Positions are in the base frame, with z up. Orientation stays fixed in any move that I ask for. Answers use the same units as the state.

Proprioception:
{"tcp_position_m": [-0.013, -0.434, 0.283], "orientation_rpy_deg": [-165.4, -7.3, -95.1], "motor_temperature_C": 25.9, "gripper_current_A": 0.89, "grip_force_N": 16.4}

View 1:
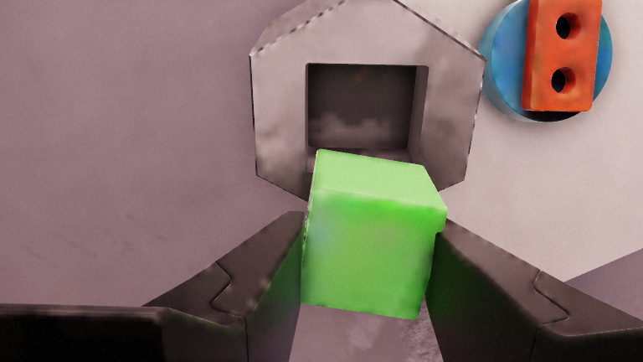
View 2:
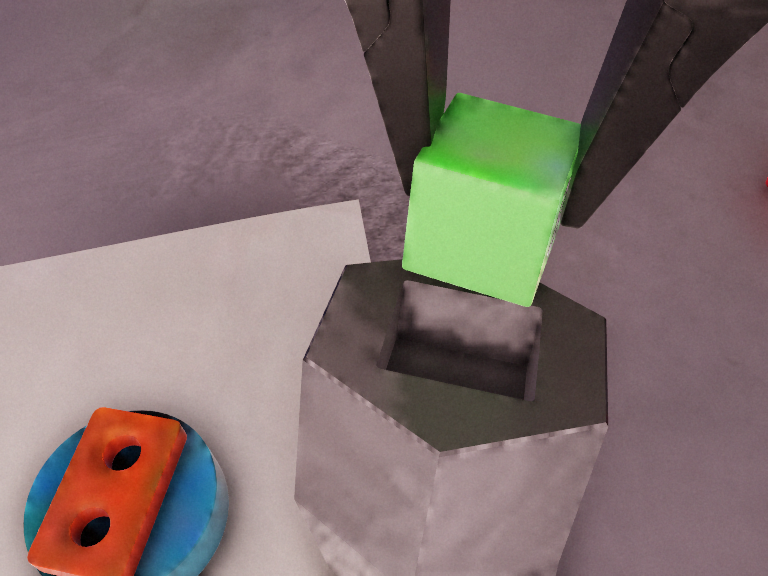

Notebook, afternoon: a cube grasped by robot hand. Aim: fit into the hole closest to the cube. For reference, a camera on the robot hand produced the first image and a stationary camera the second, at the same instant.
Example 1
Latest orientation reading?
[-165.4, -7.3, -95.1]
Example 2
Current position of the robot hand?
[-0.013, -0.434, 0.283]
